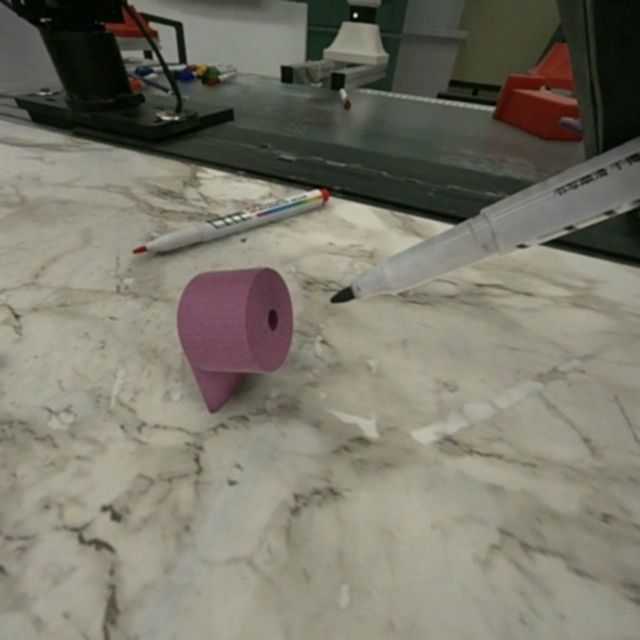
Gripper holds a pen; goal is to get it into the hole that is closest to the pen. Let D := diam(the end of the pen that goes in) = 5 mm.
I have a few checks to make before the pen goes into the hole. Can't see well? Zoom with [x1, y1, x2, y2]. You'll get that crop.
[200, 170, 430, 400]
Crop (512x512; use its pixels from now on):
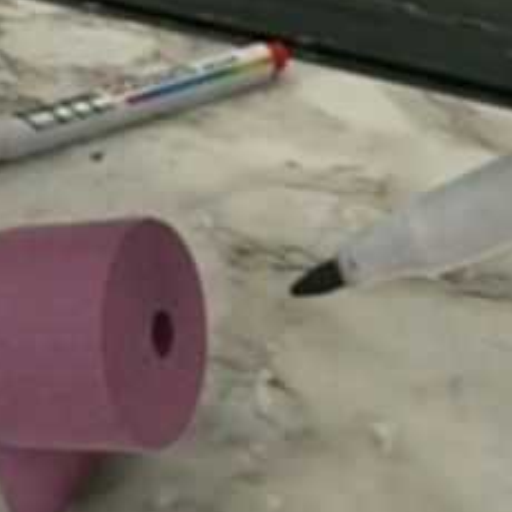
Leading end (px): (290, 292)
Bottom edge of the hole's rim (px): (163, 358)
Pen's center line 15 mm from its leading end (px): (415, 240)
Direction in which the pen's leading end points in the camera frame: [-0.84, 0.33, 0.44]
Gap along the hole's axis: 18 mm
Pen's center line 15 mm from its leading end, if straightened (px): (427, 287)
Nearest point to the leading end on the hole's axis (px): (302, 331)
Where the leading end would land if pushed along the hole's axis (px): (143, 298)
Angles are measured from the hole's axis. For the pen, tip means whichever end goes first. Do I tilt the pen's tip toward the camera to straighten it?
Yes.
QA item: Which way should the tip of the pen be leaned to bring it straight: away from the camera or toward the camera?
The tip should be leaned 9° toward the camera.
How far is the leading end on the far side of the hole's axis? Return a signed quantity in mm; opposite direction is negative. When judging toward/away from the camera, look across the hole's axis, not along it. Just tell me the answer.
-5
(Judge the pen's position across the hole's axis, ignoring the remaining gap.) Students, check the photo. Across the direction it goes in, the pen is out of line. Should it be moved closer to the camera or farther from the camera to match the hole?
Farther
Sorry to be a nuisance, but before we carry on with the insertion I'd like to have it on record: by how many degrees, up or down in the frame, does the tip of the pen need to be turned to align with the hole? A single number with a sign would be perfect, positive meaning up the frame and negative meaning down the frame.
+19°
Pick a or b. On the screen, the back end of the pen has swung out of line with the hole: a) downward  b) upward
b
